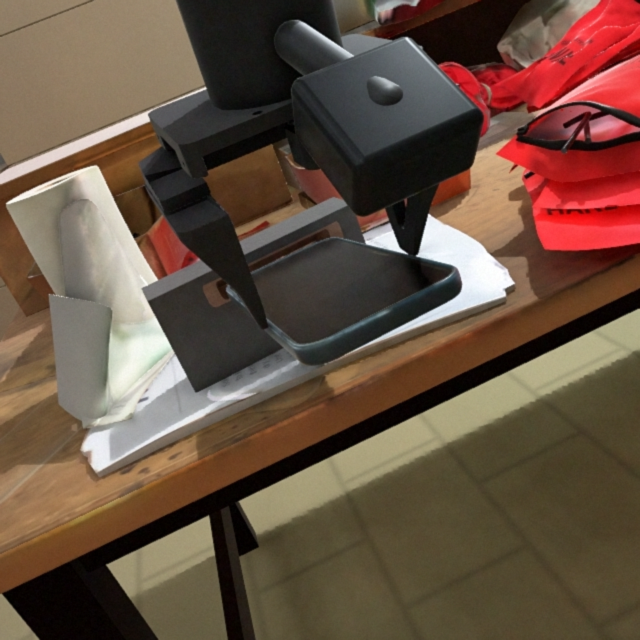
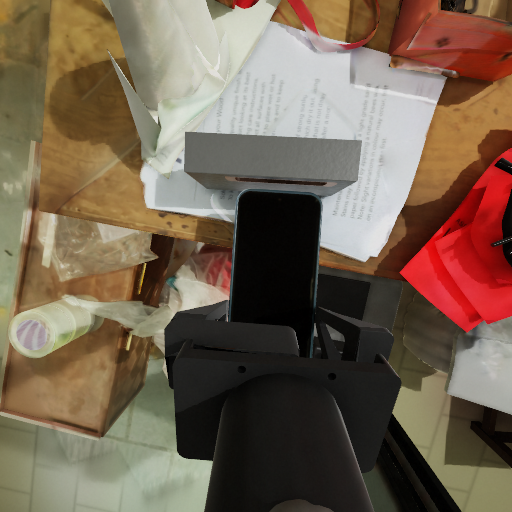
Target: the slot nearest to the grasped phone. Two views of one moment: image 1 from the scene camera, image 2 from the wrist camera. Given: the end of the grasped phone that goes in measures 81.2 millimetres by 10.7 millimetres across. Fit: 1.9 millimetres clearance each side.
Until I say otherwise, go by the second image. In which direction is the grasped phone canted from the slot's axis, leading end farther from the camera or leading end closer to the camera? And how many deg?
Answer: 5° farther

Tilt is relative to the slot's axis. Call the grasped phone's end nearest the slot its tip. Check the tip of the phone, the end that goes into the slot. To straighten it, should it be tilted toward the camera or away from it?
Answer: Toward the camera

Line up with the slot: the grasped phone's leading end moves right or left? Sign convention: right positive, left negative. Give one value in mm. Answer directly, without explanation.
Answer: -0.1

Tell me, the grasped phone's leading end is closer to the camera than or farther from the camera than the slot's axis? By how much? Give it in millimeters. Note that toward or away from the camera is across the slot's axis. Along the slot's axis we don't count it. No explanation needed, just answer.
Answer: 0.2 mm closer
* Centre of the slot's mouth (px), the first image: (276, 264)
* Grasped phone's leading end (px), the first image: (280, 266)
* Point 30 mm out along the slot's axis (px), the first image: (290, 274)
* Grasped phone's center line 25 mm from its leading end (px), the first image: (291, 271)
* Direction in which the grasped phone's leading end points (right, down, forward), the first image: [-0.33, -0.20, 0.92]
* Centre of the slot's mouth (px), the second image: (280, 181)
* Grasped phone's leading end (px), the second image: (279, 191)
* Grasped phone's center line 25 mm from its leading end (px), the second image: (277, 217)
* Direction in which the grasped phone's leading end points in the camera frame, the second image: [0.07, -1.00, -0.01]
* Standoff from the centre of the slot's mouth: 8.6 mm
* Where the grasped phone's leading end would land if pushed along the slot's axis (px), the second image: (280, 181)
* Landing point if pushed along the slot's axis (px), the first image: (276, 263)

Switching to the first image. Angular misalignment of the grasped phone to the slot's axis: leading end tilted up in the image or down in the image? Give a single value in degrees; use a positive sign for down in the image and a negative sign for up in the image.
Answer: 5

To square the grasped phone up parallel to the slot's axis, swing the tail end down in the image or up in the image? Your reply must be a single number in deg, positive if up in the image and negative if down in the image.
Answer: -5
